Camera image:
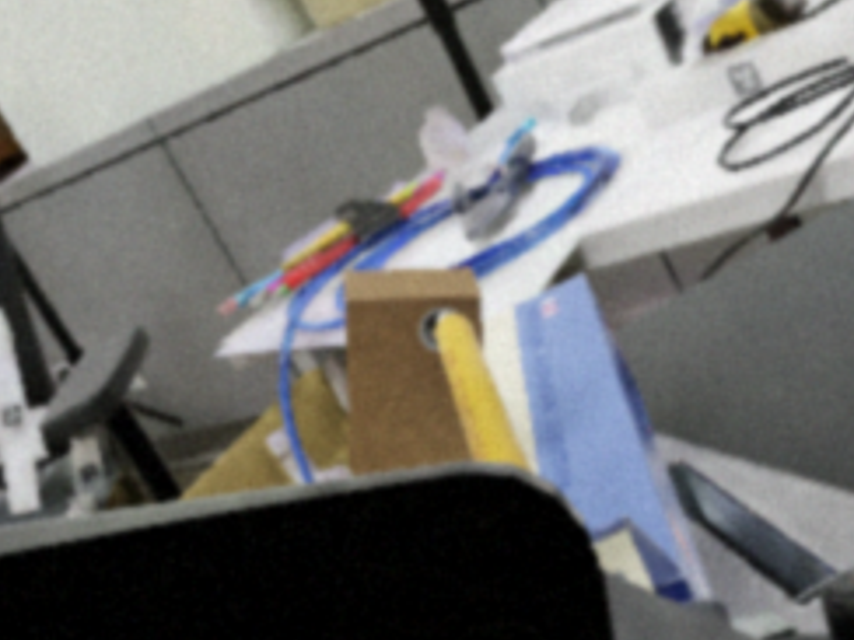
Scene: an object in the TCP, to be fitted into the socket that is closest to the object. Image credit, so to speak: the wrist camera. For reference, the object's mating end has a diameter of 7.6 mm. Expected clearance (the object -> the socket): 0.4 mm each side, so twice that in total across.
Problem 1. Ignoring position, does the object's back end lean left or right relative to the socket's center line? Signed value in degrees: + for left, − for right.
-1

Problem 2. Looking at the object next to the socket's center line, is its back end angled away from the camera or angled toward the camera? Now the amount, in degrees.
1 degree toward

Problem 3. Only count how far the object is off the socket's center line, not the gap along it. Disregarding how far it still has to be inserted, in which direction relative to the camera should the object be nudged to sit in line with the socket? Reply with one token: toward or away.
away

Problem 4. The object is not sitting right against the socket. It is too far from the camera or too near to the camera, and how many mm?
Too near to the camera, by 6.9 mm.

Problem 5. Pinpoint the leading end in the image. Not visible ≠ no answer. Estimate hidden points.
(449, 318)

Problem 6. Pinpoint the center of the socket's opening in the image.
(442, 329)

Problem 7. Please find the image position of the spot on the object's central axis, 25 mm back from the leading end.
(459, 348)

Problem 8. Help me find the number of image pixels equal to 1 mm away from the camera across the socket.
4.3

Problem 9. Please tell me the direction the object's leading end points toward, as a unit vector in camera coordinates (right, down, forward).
[-0.08, -0.27, 0.96]

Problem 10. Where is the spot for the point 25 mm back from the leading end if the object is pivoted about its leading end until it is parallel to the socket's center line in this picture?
(458, 352)

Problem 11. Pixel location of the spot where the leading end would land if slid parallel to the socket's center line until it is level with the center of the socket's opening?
(443, 298)
